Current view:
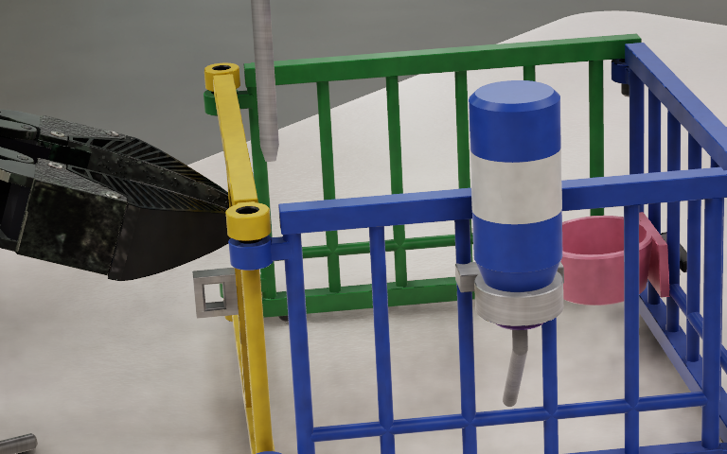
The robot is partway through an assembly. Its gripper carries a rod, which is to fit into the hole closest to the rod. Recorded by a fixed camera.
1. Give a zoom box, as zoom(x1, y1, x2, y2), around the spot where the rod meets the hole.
zoom(130, 30, 350, 250)
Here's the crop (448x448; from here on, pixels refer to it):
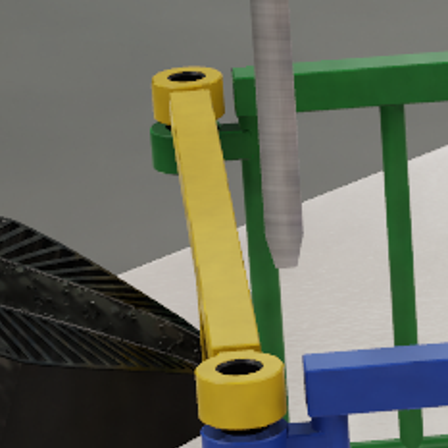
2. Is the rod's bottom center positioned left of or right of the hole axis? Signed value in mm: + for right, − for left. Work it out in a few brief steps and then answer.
Bottom at (286, 266), hole at (239, 367)
Gap along the axis ≈ 15.9 mm
Pushed straight in, it lands at (293, 362)
Its miss has a component of 53.9 px right
Scale that way ≈ 6.35 px/mm
Offset = 53.9 / 6.35 = 8.5 mm
=> 8.5
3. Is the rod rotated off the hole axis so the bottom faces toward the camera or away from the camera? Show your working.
If it were straight, the rod would be seen about 71° from end-on
It's seen about 83° from end-on
Its back end leans 83 - 71 = 12° away from the camera, so its bottom points toward the camera
=> toward
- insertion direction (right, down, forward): [0.05, 0.93, 0.36]
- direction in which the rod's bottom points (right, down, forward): [0.06, 0.99, 0.15]
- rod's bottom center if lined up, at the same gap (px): (232, 271)
